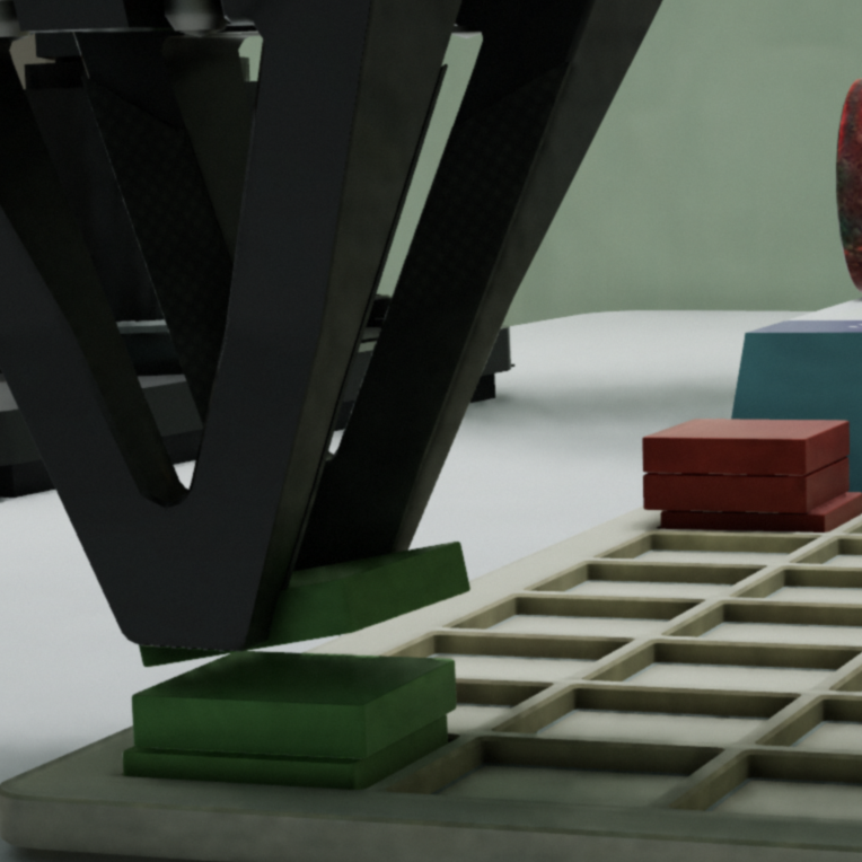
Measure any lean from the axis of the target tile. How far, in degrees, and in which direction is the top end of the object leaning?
10° to the left
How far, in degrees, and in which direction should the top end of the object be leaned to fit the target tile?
10° to the right
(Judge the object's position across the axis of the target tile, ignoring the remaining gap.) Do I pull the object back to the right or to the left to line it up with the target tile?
left
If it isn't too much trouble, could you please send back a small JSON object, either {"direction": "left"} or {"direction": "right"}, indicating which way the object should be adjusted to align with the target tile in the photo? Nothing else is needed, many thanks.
{"direction": "left"}
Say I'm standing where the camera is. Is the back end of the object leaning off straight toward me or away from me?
Away
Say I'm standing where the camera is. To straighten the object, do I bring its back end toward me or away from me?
Toward
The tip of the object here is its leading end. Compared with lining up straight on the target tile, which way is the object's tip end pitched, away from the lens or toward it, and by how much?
Toward the lens, 6°
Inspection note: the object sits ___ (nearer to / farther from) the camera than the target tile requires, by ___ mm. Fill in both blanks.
Farther from, 2.5 mm
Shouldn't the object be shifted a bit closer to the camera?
Yes
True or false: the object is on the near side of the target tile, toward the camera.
False
